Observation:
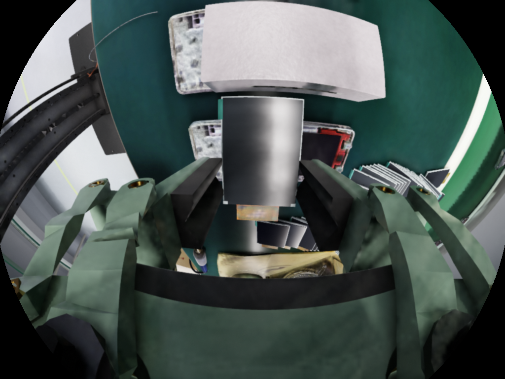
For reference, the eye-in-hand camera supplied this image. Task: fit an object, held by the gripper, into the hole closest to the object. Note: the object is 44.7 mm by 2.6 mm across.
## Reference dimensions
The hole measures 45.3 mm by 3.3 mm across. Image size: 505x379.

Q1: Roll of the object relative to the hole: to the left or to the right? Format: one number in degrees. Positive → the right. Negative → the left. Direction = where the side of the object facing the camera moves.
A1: -2
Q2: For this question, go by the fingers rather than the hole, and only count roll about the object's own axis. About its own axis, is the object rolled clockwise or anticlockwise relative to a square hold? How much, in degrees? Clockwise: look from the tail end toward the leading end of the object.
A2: anticlockwise, 2°
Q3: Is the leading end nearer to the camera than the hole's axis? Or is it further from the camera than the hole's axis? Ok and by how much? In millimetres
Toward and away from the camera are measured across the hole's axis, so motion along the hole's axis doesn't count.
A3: Hard to tell from this view: probably between 4.0 mm nearer and 6.0 mm further. I'd look again from closer, or from another side.
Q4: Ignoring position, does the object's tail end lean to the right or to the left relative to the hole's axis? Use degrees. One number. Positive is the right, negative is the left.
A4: -1
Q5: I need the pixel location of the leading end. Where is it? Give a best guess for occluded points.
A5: [260, 96]
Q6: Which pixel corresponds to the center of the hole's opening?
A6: [296, 88]
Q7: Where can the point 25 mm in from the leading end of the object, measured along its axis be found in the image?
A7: [260, 143]
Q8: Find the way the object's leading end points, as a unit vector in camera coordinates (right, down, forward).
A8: [0.01, -0.93, -0.36]
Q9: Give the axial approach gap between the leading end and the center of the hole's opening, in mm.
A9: 4.6 mm
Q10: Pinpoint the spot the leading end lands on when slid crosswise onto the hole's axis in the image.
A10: [296, 96]
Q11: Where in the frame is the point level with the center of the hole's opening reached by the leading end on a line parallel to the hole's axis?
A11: [260, 87]
